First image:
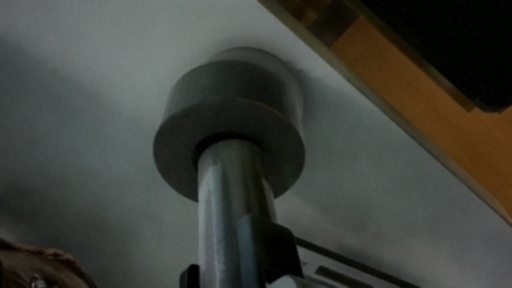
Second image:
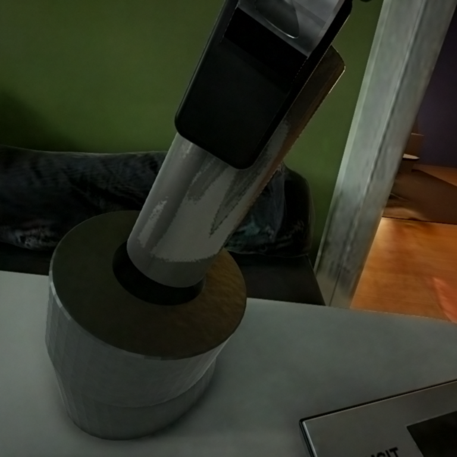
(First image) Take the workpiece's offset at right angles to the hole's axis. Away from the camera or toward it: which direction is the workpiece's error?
Toward the camera.
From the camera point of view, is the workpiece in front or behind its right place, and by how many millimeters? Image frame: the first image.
In front, 1.8 mm
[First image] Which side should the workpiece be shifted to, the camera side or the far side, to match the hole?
The far side, 1.8 mm.
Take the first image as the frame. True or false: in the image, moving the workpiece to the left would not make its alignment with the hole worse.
True
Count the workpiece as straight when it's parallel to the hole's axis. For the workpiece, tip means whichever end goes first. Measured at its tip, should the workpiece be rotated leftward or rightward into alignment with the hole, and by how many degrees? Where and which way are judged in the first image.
Rightward, 7°
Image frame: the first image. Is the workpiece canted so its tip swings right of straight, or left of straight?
Left
